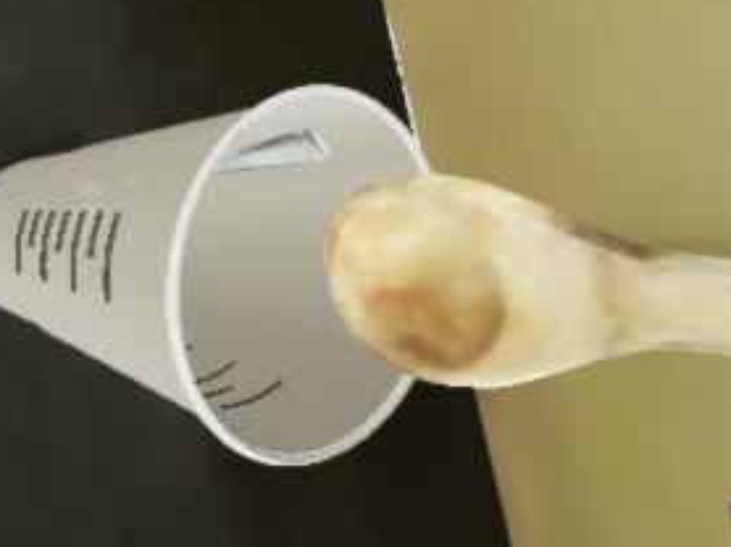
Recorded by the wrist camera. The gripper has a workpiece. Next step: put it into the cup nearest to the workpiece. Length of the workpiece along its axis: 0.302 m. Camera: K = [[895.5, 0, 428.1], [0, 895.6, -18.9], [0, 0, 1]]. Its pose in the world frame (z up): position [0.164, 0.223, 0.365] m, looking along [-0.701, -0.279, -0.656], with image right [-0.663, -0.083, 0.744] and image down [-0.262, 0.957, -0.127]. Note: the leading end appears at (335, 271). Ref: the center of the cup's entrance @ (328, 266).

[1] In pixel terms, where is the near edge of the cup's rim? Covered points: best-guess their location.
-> (182, 247)
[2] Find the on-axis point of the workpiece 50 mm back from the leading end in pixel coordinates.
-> (463, 288)
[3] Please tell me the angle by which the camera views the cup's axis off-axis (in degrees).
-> 42 degrees
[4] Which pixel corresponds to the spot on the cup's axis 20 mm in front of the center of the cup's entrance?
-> (380, 272)
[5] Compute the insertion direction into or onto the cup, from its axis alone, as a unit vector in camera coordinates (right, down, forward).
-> [-0.74, 0.13, 0.66]
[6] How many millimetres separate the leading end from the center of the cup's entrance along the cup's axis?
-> 11 mm
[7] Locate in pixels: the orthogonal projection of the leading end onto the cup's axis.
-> (357, 269)
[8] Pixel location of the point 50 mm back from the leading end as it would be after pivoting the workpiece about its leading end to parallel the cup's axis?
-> (488, 291)
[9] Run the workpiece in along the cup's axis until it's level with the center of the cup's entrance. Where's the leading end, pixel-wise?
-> (306, 268)
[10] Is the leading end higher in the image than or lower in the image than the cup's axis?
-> lower
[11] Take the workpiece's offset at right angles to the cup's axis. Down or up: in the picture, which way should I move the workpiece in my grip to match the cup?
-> up
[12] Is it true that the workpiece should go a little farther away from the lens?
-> Yes
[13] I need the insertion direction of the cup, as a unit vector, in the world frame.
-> [0.00, 0.00, -1.00]
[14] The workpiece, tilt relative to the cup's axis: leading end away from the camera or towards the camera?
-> away
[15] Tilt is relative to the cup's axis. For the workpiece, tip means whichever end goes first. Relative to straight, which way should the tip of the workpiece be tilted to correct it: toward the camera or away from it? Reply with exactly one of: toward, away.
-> toward
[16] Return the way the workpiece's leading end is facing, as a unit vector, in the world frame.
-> [-0.16, 0.01, -0.99]
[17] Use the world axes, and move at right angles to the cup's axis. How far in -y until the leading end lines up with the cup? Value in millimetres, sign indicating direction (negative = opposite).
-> 1
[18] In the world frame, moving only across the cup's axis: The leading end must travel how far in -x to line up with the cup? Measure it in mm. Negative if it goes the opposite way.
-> 8
